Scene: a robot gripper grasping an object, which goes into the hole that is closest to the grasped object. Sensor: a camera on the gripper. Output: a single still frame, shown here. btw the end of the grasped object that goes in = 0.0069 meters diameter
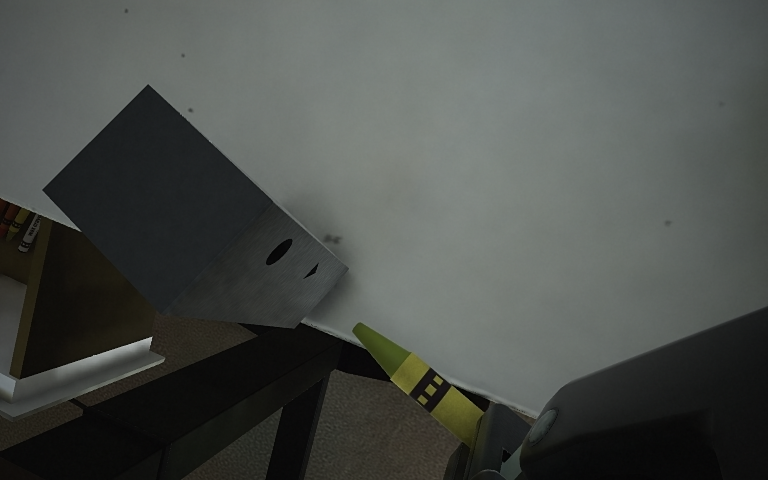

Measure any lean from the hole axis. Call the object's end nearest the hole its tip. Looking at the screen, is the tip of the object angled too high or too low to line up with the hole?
Too low
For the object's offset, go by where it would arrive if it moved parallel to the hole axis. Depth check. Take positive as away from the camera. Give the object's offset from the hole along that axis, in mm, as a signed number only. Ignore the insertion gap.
+9.3
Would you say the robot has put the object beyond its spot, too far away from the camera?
Yes
